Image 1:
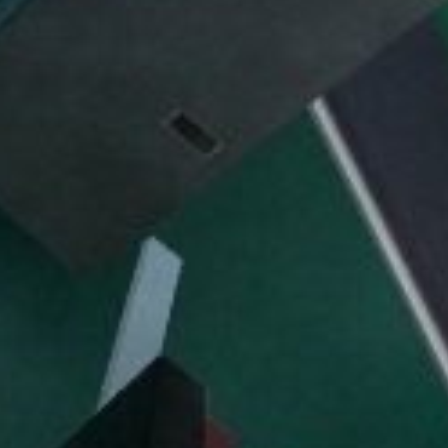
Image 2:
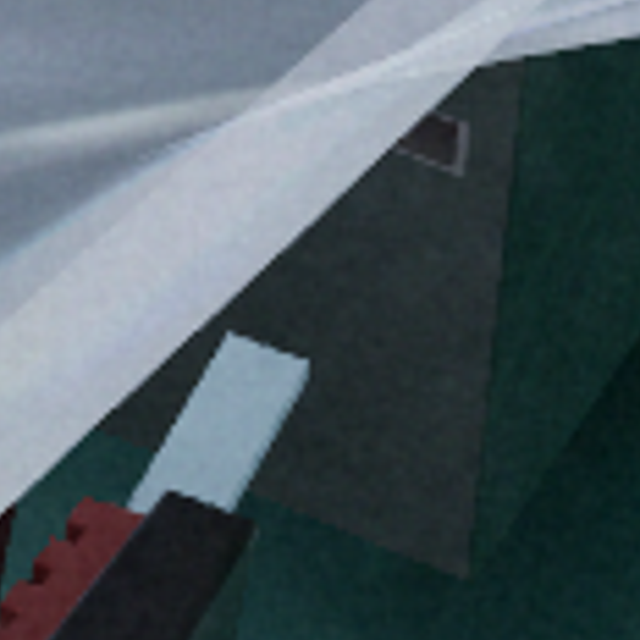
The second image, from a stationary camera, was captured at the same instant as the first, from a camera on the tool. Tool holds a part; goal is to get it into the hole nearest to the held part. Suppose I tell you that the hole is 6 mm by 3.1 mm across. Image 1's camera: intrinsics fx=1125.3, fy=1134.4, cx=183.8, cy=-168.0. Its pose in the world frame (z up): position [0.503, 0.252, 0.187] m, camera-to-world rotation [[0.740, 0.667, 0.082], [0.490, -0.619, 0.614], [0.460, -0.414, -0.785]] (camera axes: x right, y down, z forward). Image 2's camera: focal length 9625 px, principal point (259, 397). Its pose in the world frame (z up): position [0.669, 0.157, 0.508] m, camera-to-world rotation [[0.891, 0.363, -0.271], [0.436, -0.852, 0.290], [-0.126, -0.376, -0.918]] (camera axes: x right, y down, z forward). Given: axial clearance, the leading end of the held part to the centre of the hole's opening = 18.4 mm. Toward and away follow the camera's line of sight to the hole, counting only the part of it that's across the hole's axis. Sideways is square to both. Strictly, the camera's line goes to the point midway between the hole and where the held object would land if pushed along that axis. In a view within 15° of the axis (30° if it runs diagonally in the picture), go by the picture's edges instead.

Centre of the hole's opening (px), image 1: (192, 133)
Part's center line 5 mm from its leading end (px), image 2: (229, 422)
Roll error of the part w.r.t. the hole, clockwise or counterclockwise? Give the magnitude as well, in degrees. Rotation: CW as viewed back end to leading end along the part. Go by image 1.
1.7° clockwise
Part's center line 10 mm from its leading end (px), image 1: (142, 329)
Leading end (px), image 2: (267, 357)
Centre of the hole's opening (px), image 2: (402, 126)
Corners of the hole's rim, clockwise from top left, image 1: (166, 124), (182, 110), (219, 143), (203, 156)
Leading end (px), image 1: (162, 251)
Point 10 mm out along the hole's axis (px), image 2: (314, 248)
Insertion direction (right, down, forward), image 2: [0.45, -0.63, 0.63]
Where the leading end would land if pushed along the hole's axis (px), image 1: (205, 139)
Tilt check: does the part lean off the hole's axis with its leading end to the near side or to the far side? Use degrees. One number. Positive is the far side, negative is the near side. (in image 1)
-0.6
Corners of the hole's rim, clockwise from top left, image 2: (351, 82), (458, 125), (454, 169), (347, 126)
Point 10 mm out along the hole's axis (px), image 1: (170, 190)
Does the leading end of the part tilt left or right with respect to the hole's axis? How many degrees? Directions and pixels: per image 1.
5.2° left
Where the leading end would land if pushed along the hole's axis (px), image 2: (431, 128)
